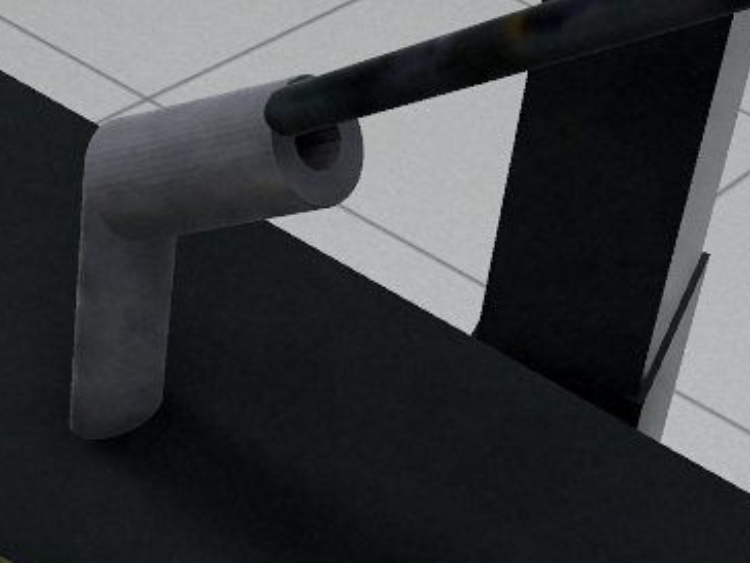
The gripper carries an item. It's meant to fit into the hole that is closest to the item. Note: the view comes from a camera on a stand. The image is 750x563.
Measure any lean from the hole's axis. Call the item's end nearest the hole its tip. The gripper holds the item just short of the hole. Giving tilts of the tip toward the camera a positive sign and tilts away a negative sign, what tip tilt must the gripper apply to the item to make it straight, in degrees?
+6°
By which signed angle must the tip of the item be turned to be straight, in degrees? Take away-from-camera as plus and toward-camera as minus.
-6°
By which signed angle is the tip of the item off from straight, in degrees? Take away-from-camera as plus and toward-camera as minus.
+6°
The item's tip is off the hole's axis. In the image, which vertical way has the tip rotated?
Down
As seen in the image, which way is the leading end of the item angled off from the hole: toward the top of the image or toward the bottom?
bottom
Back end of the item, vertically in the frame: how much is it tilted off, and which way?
3°, up
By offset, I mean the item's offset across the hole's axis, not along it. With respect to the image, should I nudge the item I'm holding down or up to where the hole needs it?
down
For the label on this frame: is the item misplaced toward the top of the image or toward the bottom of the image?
Top
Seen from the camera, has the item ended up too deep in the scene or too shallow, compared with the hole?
Too shallow
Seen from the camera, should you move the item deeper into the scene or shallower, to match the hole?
Deeper
